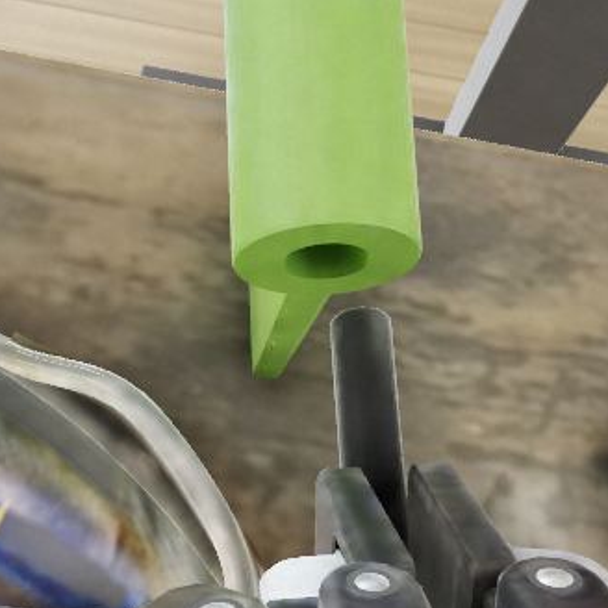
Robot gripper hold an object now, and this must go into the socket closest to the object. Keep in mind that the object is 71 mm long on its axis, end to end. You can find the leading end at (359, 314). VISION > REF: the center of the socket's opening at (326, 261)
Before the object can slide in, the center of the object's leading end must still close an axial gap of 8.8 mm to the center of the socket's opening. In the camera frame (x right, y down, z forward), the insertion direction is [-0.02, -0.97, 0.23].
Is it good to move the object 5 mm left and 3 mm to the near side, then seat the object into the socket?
Yes. It's already straight, so go ahead.
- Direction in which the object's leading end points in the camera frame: [-0.04, -0.97, 0.26]
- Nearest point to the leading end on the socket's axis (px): (328, 311)
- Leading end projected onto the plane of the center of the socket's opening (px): (356, 265)
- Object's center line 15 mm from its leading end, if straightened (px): (364, 402)
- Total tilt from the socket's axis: 2°
